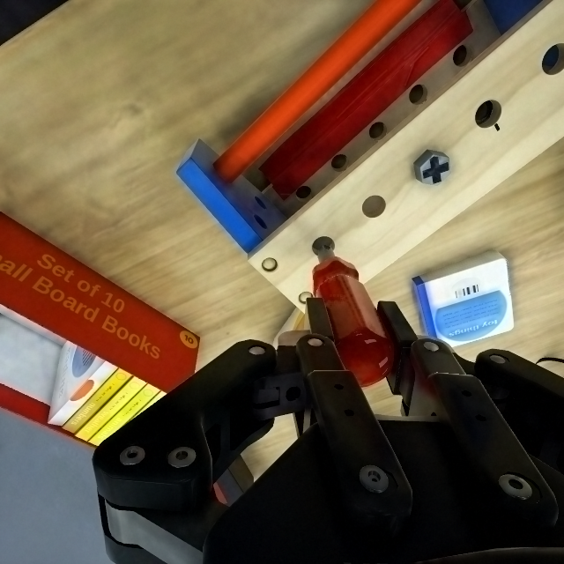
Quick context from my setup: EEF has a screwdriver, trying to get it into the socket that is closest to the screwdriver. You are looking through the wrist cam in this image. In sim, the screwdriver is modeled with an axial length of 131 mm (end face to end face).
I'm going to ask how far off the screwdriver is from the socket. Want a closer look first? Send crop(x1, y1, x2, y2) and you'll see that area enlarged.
crop(260, 200, 360, 300)
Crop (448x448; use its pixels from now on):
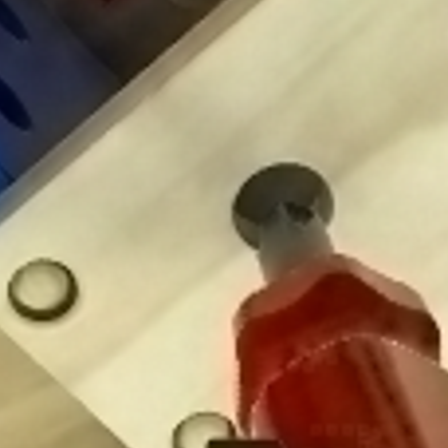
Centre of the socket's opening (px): (283, 209)
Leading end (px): (282, 215)
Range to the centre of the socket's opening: 26.7 cm
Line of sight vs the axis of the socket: 28°
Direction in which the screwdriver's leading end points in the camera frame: [-0.01, -0.39, 0.92]
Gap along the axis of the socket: 2 mm
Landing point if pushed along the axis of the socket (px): (280, 207)
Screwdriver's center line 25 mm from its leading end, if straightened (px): (311, 300)
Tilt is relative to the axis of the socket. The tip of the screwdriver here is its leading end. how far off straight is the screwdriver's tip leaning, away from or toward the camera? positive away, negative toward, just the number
+9°
